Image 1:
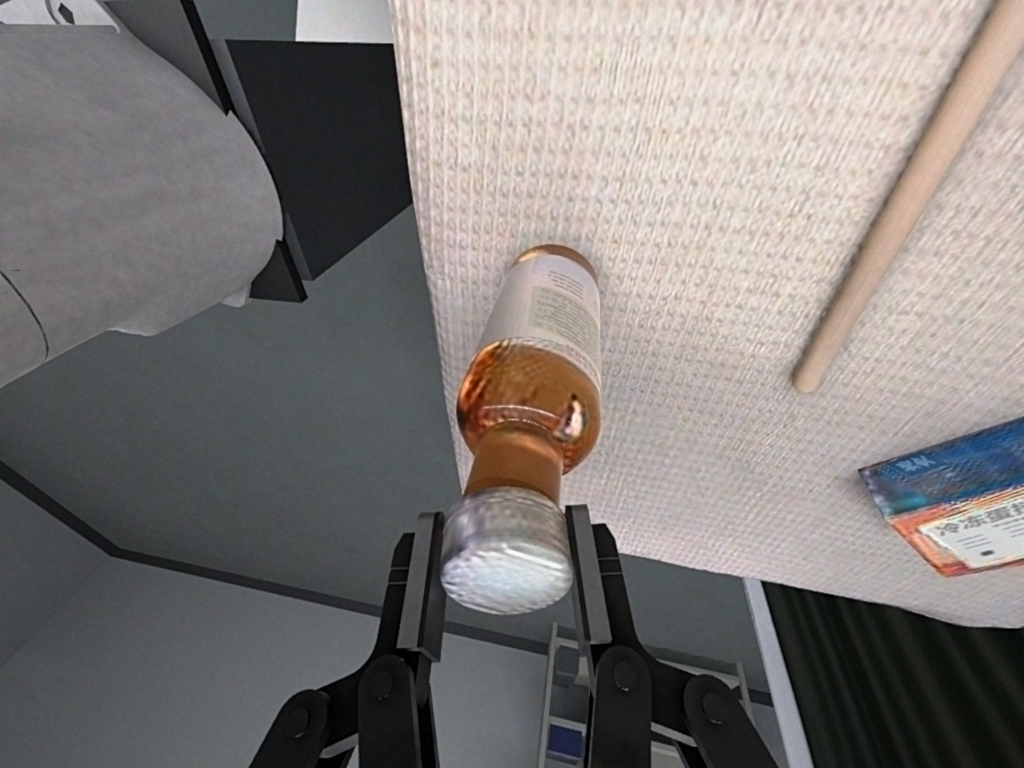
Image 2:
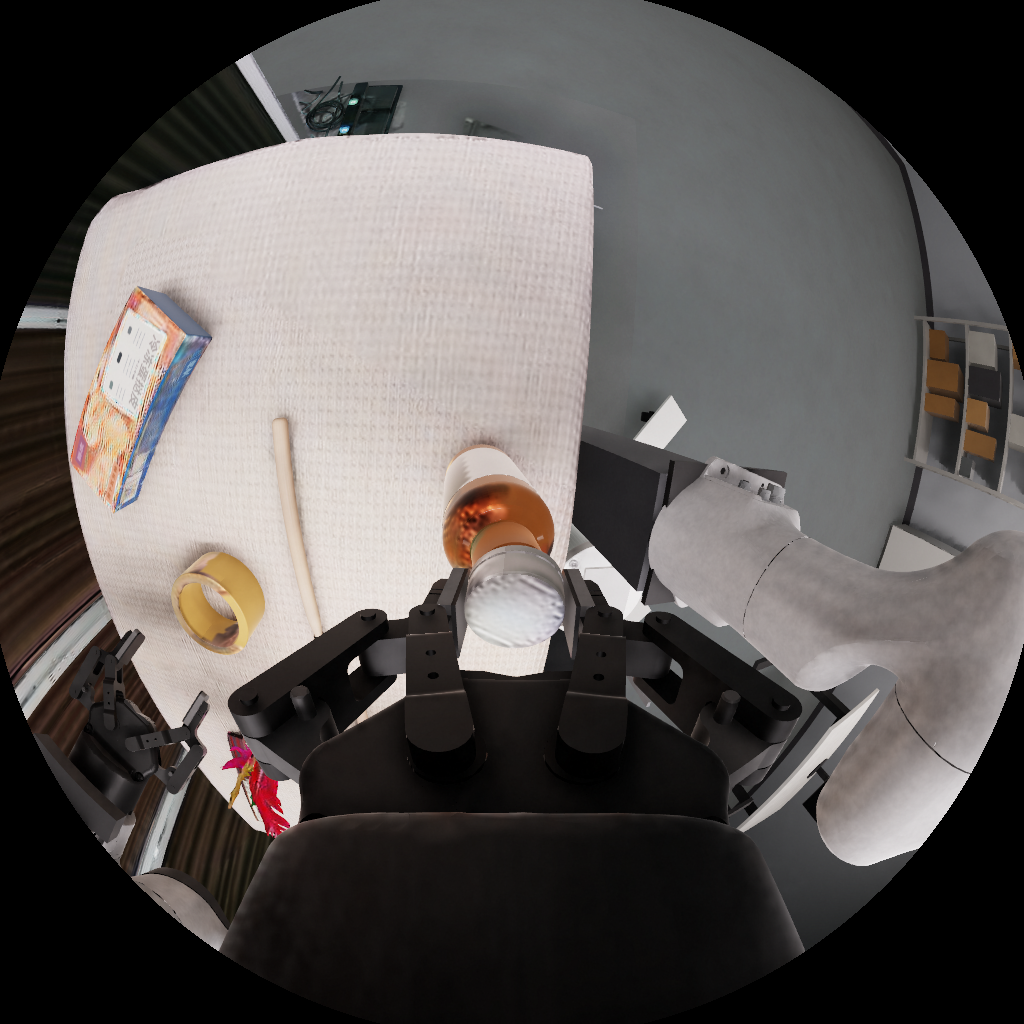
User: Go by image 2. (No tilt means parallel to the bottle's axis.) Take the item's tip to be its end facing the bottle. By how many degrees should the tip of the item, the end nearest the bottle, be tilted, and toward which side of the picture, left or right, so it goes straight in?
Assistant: 13° to the left

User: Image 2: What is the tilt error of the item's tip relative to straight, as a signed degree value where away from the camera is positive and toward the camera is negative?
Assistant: -2°

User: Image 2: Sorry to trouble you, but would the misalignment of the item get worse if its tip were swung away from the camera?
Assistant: No

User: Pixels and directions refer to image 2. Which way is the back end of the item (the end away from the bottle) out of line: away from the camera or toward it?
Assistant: Away from the camera
